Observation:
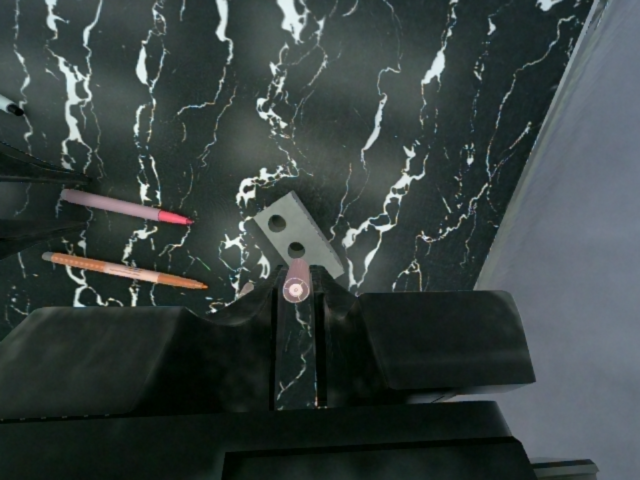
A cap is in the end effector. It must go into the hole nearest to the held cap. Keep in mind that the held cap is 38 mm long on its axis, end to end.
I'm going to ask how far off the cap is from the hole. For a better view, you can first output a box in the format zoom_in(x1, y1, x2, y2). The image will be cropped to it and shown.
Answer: zoom_in(250, 210, 350, 310)
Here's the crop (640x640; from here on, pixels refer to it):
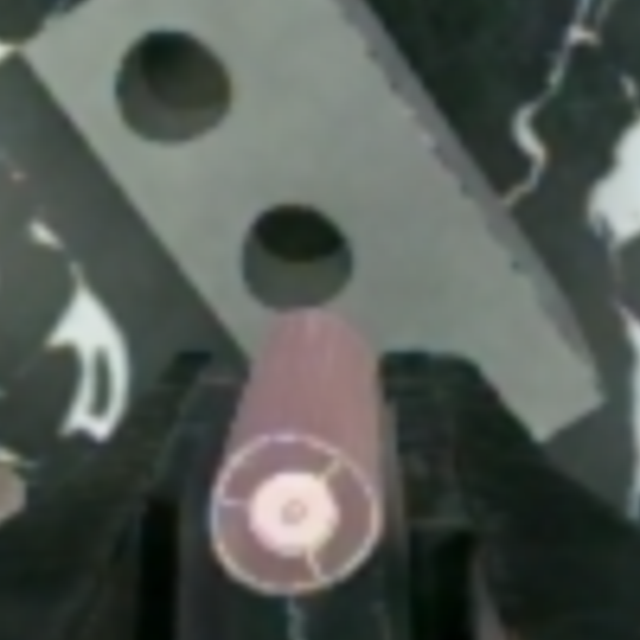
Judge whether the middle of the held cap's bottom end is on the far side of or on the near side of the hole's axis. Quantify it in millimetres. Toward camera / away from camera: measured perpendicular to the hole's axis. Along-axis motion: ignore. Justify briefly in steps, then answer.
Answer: Leading end at (312, 368), hole at (295, 259)
Gap along the axis ≈ 46.4 mm
Pushed straight in, it lands at (326, 243)
Its miss has a component of 20.2 px to the near side
Scale that way ≈ 7.66 px/mm
Offset = 20.2 / 7.66 = 2.6 mm
So: Near side, 2.6 mm
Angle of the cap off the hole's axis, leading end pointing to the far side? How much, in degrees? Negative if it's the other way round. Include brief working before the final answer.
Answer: Leading end at (312, 368)
30 mm back along its center line: (298, 475)
If it were straight, that would be at (298, 497)
The difference has a component of 22.0 px to the near side
At about 11.9 px/mm, that's 22.0 / 11.9 = 1.8 mm
Its back end leans asin(1.8 / 30) = 3° that way, so its leading end points to the far side
So: 3
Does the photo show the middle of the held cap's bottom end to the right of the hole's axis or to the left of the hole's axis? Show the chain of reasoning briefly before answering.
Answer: Leading end at (312, 368), hole at (295, 259)
Gap along the axis ≈ 46.4 mm
Pushed straight in, it lands at (326, 243)
Its miss has a component of 28.5 px right
Scale that way ≈ 7.97 px/mm
Offset = 28.5 / 7.97 = 3.6 mm
So: Right
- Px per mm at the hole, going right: 8.0
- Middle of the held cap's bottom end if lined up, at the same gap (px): (272, 388)
